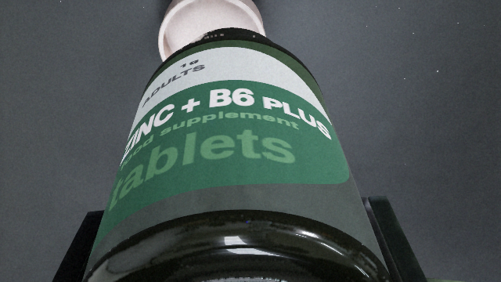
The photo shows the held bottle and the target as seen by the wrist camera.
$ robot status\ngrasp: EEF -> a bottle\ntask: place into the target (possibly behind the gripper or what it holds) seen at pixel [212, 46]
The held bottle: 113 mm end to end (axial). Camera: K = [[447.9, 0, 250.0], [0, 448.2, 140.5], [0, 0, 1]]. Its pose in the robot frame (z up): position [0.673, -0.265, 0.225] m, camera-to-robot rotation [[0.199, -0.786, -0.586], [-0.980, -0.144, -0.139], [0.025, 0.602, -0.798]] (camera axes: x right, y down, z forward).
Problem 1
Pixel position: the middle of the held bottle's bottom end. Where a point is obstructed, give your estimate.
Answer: [232, 85]
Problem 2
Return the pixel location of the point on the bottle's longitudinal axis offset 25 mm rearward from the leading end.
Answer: [233, 117]
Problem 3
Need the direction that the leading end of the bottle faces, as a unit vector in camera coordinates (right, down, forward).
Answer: [-0.04, -0.56, 0.83]
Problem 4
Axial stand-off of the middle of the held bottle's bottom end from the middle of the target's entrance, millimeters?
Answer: 49.7 mm
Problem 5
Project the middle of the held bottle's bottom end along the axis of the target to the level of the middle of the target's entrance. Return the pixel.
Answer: [233, 34]
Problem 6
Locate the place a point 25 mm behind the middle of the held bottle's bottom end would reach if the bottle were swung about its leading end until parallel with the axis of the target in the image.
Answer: [231, 120]
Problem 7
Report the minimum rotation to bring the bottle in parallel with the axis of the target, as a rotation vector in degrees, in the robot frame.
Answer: [-1, -3, 0]
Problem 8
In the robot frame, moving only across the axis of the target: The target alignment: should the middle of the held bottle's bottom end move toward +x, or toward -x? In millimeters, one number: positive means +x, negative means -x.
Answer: -8.5
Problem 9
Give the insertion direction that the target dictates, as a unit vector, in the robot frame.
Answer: [0.00, 0.00, -1.00]
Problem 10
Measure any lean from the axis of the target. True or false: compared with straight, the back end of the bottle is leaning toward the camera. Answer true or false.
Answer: true
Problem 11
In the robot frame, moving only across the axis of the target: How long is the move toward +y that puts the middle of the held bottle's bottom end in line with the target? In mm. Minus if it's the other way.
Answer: 8.7
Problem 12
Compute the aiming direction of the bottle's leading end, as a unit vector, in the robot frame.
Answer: [-0.06, 0.01, -1.00]
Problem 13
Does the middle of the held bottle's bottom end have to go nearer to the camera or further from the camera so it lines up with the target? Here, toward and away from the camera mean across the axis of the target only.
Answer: further
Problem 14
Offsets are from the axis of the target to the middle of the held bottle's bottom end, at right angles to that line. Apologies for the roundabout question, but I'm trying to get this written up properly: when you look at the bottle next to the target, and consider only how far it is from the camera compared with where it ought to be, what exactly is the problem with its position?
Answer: It's too close to the camera
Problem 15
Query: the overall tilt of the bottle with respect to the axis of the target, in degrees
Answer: 3
